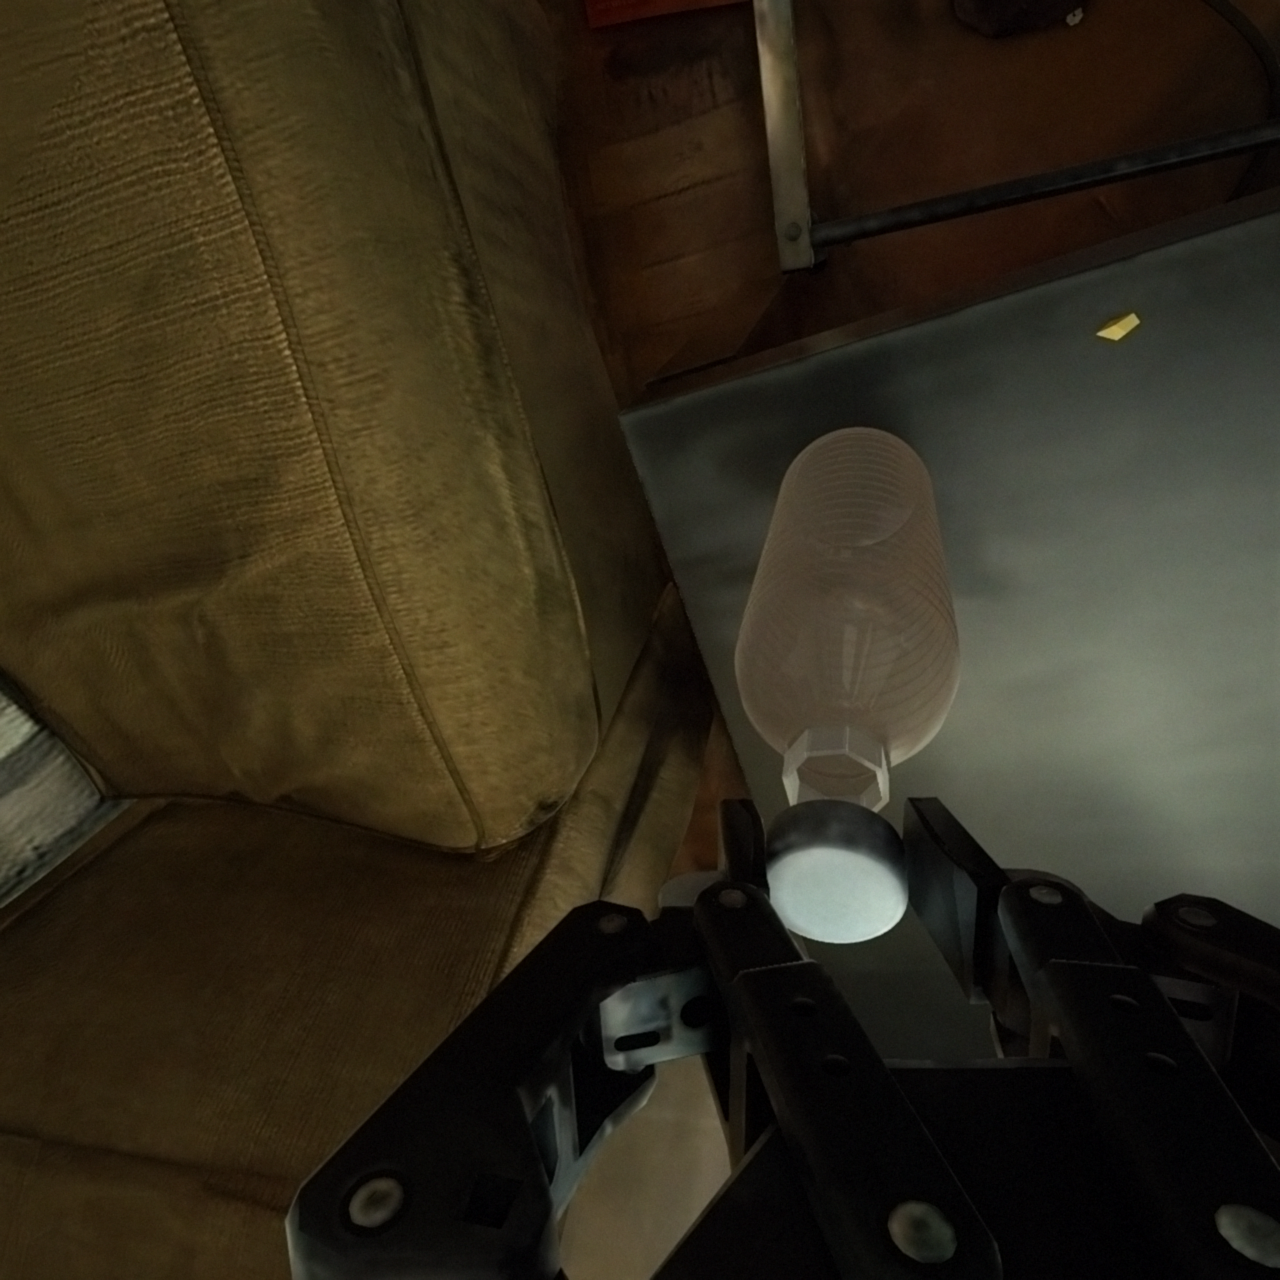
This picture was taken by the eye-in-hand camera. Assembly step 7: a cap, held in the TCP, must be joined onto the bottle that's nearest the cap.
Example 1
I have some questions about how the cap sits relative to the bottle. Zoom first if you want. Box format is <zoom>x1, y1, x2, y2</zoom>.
<zoom>680, 700, 910, 930</zoom>
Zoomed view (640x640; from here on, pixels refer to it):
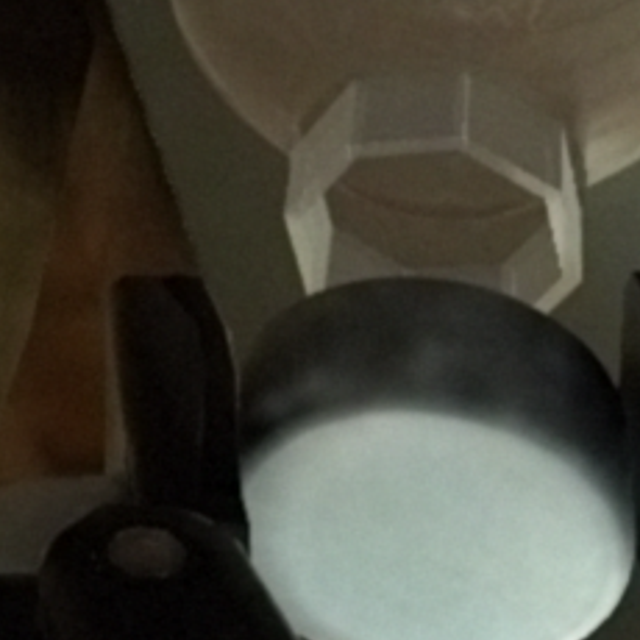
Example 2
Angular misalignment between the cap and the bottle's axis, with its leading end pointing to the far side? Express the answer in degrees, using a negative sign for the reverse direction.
0.0
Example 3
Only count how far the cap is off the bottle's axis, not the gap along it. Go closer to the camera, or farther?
Closer.
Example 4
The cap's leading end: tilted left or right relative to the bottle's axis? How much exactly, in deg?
0.6° left
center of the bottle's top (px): [430, 247]
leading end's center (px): [422, 418]
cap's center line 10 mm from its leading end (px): [418, 518]
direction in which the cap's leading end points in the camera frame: [0.23, -0.51, 0.83]
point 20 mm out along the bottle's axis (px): [422, 423]
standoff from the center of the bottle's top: 17.6 mm
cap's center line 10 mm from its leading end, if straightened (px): [417, 518]
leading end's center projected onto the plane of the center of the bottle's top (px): [429, 265]
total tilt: 0.6°
